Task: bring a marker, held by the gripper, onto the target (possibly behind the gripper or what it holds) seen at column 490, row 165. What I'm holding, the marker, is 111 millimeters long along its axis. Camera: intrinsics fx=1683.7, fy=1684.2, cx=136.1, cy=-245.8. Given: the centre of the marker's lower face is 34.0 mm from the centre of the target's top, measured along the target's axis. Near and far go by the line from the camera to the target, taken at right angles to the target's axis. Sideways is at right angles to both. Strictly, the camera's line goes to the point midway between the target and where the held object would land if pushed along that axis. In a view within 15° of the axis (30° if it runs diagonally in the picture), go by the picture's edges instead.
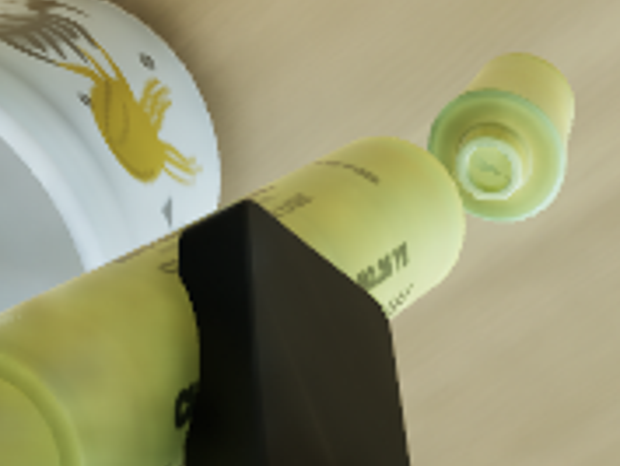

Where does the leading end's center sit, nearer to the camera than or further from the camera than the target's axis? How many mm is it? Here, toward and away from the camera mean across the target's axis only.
nearer, 2.1 mm

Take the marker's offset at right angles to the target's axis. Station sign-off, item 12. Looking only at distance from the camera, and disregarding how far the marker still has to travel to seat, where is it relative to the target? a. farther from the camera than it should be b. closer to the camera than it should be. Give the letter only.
b

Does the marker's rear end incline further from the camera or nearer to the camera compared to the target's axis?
nearer

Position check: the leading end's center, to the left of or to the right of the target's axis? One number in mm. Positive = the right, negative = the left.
-7.6

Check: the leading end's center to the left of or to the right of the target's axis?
left
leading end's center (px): (390, 213)
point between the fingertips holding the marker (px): (190, 315)
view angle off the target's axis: 22°
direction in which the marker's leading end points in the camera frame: [0.44, 0.06, 0.90]
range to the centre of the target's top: 23.7 cm
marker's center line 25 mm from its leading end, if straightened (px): (336, 302)
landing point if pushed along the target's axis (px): (447, 122)
